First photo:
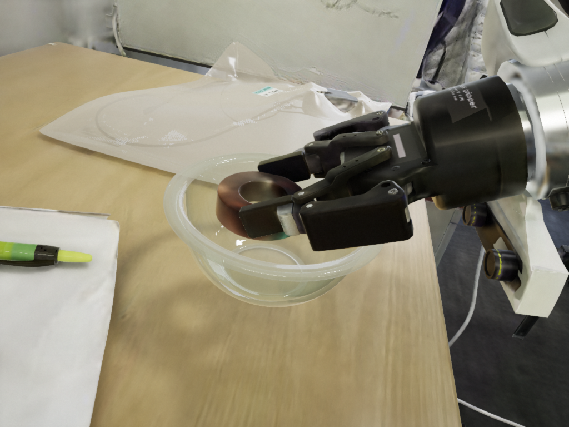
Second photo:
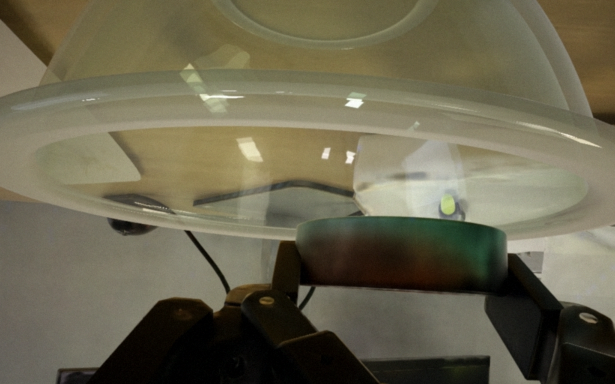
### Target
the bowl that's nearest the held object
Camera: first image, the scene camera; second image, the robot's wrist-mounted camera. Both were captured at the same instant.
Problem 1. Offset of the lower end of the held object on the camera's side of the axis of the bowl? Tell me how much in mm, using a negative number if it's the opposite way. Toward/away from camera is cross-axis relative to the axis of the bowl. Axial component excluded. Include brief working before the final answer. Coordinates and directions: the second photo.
The second photo: leading end at (397, 231), bowl at (308, 213)
The first photo: leading end at (259, 214), bowl at (278, 200)
Let g be the gap along the axis, d the offset away from the second photo's camera, and s the offset to the right in the second photo
s ≈ 28.1 mm
In the second photo it looks 4.0 mm out along the axis: 0.99 g + 0.15 d - 0.01 s = 4.0
In the first photo it looks -11.8 mm across the axis (right is positive): -1.0 d + 0.05 s = -11.8
Solving: g = 2.3 mm, d = 13.2 mm
Answer: -13.2
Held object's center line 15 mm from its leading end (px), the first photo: (262, 197)
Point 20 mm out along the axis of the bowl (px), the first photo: (282, 178)
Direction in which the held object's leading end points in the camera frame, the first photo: [-0.16, 0.83, 0.54]
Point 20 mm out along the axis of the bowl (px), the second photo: (304, 280)
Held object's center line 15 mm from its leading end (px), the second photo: (396, 278)
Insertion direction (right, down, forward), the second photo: [0.06, -0.98, 0.20]
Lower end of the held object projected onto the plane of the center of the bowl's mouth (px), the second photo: (397, 224)
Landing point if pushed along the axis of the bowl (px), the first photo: (259, 216)
